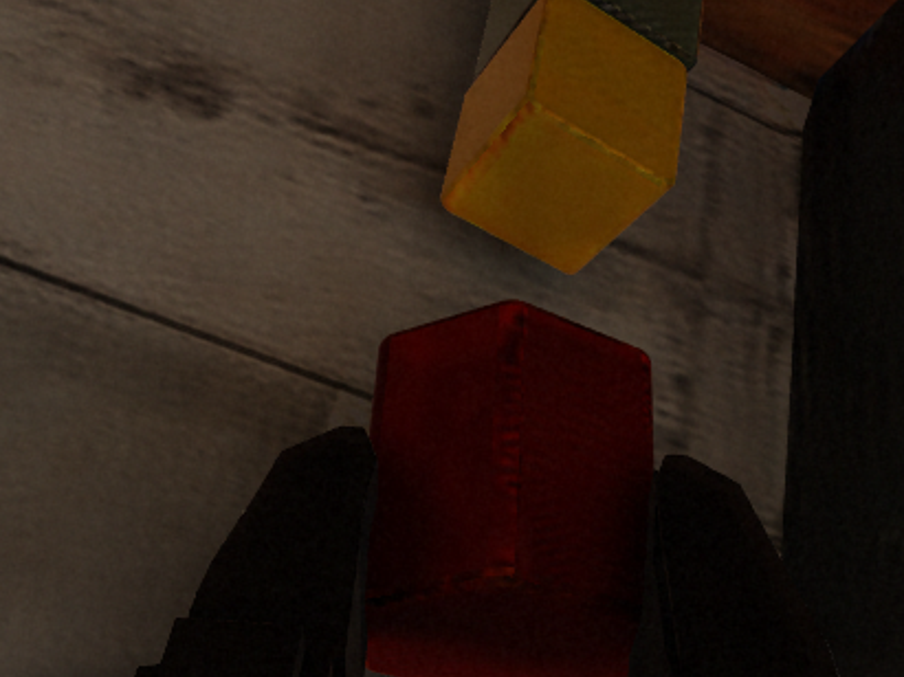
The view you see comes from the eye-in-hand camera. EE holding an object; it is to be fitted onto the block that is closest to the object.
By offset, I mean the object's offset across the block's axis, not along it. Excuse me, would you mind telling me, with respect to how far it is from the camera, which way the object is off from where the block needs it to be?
Too near the camera
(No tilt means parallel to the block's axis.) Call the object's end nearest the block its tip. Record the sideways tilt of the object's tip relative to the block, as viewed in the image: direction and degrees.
Left, 6.4°
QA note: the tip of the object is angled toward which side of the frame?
Left
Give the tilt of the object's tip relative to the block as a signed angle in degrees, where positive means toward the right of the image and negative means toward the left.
-6.4°
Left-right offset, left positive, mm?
1 mm
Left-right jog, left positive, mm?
-1 mm
